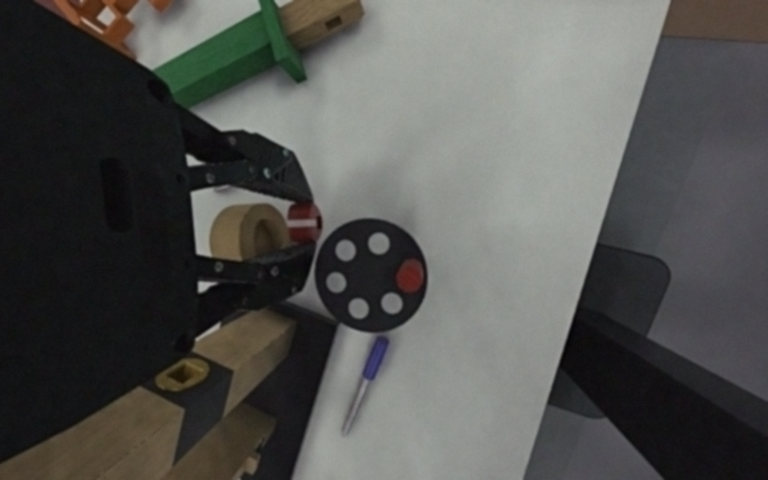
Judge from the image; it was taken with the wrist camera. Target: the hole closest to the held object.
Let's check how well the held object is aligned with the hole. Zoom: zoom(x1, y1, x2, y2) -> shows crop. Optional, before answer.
zoom(220, 150, 340, 270)
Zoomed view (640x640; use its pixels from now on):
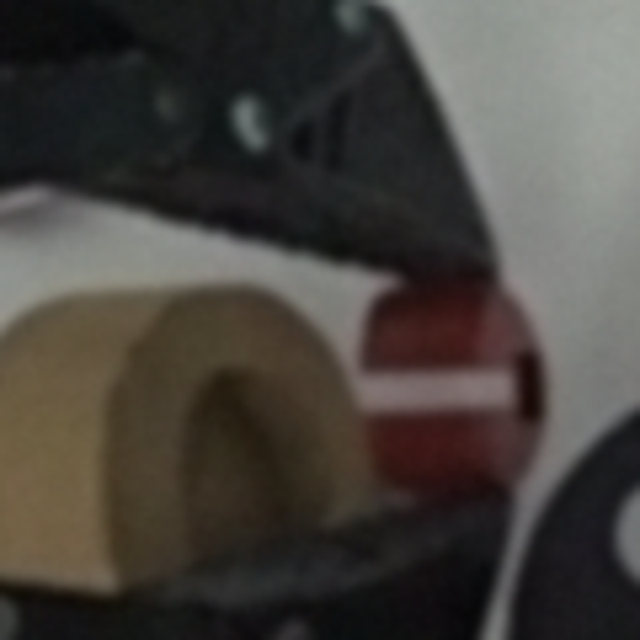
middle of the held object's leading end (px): (401, 392)
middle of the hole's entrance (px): (259, 483)
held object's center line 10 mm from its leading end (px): (464, 389)
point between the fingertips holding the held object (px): (476, 390)
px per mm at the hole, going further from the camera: 4.1
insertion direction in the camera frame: [-0.98, 0.02, 0.17]
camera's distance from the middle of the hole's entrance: 22.3 cm
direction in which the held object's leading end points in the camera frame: [-1.00, 0.03, 0.06]
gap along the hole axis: 27 mm
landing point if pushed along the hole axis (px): (247, 397)
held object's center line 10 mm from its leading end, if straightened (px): (460, 389)
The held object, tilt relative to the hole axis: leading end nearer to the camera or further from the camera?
nearer
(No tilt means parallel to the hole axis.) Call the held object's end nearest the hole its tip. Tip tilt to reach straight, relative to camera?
7° away from the camera.
